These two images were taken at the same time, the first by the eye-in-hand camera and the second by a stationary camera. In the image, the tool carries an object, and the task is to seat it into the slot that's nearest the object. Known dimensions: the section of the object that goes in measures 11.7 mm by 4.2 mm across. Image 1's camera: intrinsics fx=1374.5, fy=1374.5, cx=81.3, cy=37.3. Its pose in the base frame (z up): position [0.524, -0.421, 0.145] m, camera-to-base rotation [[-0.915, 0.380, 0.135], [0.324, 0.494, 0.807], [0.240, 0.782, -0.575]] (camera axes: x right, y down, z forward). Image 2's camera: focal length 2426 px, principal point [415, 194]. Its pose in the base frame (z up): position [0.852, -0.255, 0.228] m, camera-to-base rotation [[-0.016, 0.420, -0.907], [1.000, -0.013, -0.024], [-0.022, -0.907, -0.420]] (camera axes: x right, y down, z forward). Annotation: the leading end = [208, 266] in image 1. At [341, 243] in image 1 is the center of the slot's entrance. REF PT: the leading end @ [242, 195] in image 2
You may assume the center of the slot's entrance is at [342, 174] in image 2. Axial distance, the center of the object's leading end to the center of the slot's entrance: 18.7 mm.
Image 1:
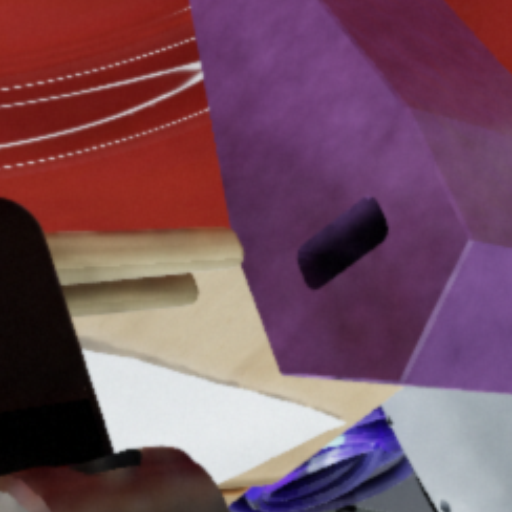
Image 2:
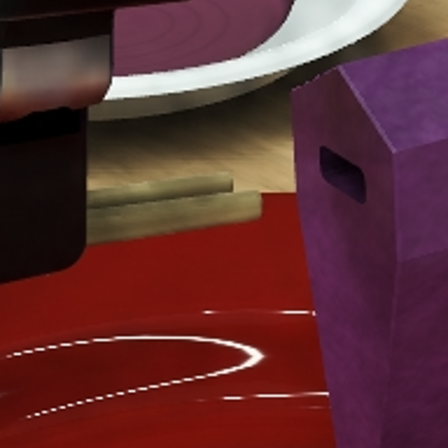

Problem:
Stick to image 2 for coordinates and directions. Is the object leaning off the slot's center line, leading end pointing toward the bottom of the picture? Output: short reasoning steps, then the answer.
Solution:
Leading end at [242, 195]
10 mm back along its center line: [180, 204]
If it were straight, that would be at [179, 212]
The difference has a component of 7.6 px toward the top of the picture
At about 7.14 px/mm, that's 7.6 / 7.14 = 1.1 mm
Its back end leans asin(1.1 / 10) = 6° that way, so its leading end points toward the bottom of the picture
=> yes
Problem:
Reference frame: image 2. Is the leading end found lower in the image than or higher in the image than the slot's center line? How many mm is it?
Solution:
0.9 mm higher
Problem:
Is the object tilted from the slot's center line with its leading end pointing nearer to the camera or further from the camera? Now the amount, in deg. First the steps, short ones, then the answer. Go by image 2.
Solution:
If it were straight, the object would be seen about 66° from end-on
It's seen about 59° from end-on
Its back end leans 66 - 59 = 7° nearer to the camera, so its leading end points further from the camera
=> 7° further
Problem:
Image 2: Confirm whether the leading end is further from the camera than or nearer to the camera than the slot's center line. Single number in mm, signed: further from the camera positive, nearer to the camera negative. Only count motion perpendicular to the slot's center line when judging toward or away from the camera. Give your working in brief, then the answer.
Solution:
Image 2: leading end at [242, 195], slot at [342, 174]
Image 1: leading end at [208, 266], slot at [341, 243]
Let g be the gap along the axis, d the offset away from image 2's camera, and s the offset downward in image 2
s ≈ -0.9 mm
In image 2 it looks 14.4 mm out along the axis: 0.89 g + 0.45 d = 14.4
In image 1 it looks 4.8 mm across the axis (down is positive): -0.91 d - 0.42 s = 4.8
Solving: g = 18.6 mm, d = -4.9 mm
=> -4.9
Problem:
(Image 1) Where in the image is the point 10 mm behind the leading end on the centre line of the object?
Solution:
[139, 271]
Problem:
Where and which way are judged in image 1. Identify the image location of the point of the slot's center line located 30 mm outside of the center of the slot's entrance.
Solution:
[143, 208]
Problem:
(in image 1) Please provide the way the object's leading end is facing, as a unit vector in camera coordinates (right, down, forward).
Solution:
[0.75, 0.06, 0.65]
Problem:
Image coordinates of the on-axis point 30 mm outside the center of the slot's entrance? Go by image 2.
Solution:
[159, 224]
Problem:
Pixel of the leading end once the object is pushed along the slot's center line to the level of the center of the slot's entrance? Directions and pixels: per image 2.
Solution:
[355, 165]
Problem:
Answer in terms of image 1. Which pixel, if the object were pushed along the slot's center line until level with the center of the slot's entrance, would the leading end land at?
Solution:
[326, 284]
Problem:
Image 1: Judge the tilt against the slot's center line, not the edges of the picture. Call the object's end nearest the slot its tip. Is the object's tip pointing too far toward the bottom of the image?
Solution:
No
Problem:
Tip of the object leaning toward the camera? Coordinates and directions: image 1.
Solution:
No
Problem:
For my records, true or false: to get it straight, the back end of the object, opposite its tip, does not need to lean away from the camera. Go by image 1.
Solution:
False
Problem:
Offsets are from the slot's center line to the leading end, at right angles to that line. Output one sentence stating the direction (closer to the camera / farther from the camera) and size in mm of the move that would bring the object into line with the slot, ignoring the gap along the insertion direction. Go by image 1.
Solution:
Move it 1.4 mm closer to the camera.
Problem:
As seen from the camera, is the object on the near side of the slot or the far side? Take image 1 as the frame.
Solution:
far
